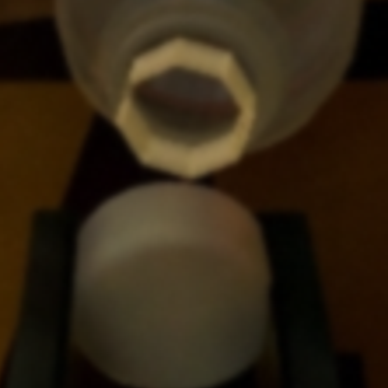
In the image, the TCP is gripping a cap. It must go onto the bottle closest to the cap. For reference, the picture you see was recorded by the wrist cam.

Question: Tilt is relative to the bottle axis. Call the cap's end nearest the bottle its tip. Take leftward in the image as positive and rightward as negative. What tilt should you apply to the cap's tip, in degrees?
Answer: -8.3°
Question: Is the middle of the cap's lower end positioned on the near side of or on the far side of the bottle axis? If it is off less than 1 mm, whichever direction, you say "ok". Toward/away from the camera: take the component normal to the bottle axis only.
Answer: far side
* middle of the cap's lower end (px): (170, 263)
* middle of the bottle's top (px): (183, 119)
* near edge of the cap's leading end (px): (185, 181)
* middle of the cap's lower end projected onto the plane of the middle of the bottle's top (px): (187, 165)
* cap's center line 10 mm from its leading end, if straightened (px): (162, 314)
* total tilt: 8.3 degrees
